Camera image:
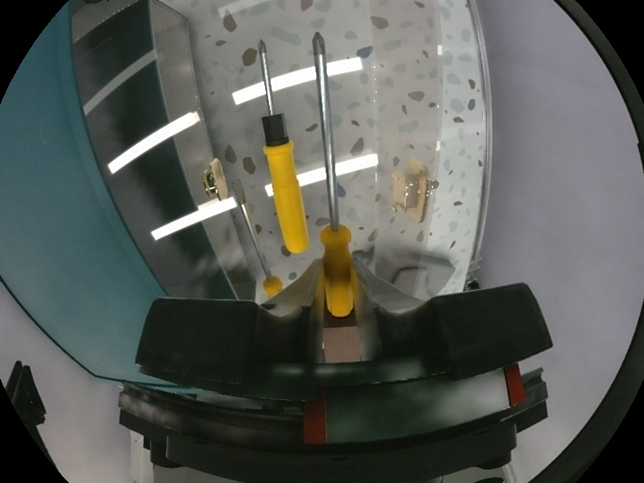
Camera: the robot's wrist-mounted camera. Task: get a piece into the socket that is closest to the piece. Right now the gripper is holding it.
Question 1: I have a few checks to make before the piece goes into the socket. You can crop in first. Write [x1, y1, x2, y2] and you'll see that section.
[290, 240, 390, 340]
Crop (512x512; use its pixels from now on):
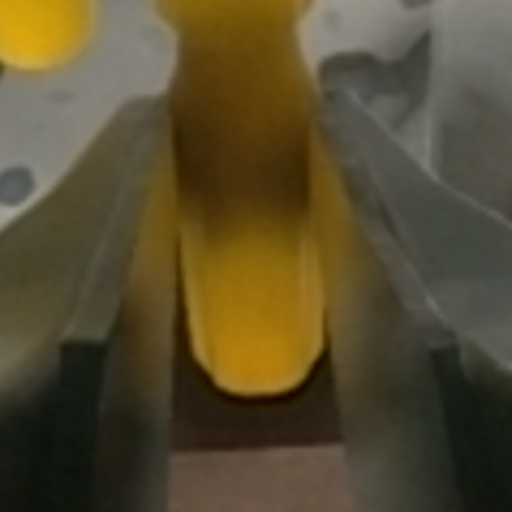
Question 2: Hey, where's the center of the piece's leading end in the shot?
(258, 350)
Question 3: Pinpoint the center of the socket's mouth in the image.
(260, 355)
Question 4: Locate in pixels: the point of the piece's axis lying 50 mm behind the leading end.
(240, 79)
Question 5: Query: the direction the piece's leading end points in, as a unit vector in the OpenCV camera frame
[0.09, 0.80, 0.60]
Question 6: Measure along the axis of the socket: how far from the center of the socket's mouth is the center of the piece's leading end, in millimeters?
4.9 mm
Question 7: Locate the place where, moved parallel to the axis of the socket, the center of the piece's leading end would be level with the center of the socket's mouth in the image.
(259, 371)
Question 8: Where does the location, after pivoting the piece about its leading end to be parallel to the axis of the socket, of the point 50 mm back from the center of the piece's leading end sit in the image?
(249, 77)
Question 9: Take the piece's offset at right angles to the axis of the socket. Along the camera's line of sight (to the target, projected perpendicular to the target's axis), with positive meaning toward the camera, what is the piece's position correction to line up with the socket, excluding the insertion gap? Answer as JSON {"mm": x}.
{"mm": -2.8}
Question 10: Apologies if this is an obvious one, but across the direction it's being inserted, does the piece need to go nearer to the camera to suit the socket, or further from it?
further
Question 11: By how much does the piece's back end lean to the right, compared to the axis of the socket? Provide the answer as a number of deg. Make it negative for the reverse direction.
-1
